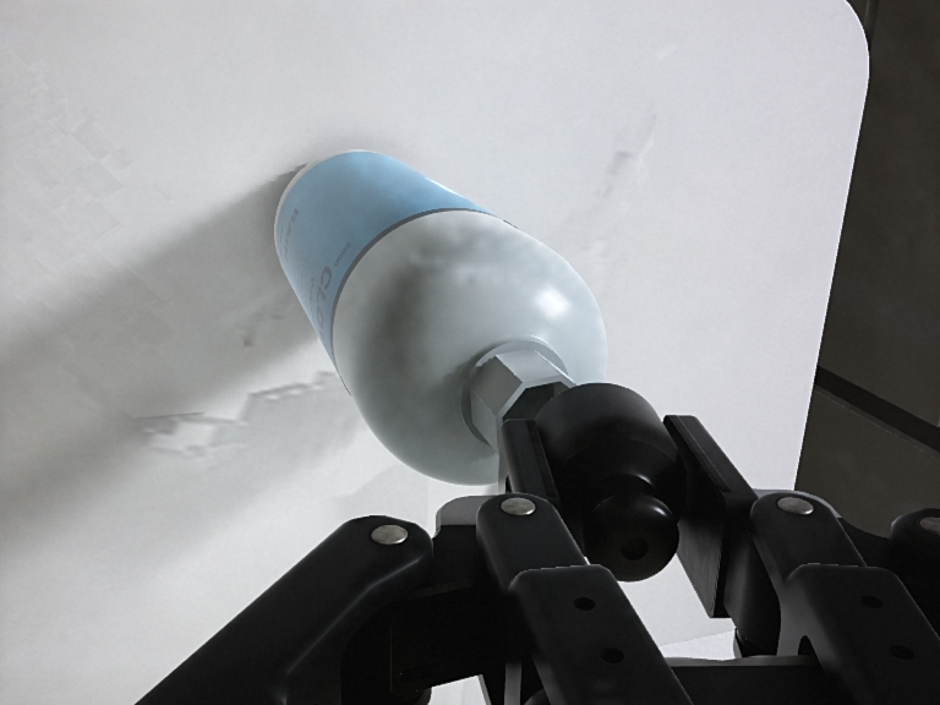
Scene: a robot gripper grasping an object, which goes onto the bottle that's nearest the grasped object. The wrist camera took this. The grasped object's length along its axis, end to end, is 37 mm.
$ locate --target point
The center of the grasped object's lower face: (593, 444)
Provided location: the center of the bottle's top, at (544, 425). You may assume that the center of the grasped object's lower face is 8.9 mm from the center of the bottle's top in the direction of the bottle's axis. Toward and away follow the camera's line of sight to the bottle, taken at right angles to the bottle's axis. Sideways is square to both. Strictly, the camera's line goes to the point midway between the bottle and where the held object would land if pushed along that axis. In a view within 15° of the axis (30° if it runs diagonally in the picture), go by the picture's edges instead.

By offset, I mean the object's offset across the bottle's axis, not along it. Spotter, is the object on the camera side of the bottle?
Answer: No
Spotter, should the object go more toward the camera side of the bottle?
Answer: Yes
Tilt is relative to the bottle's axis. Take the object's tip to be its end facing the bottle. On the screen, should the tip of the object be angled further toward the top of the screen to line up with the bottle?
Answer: No
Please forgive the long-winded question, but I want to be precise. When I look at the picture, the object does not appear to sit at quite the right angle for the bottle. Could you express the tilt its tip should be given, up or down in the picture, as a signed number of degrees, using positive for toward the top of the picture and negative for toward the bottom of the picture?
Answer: -12°
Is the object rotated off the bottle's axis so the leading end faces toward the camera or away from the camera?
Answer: away
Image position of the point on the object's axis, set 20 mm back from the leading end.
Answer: (613, 495)
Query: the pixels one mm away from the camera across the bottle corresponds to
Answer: 4.1
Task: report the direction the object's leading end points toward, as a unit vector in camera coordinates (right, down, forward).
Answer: [-0.05, -0.36, 0.93]
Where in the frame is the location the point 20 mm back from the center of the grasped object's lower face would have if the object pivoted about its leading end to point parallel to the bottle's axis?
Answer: (643, 491)
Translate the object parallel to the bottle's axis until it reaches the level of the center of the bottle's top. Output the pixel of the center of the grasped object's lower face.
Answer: (574, 425)
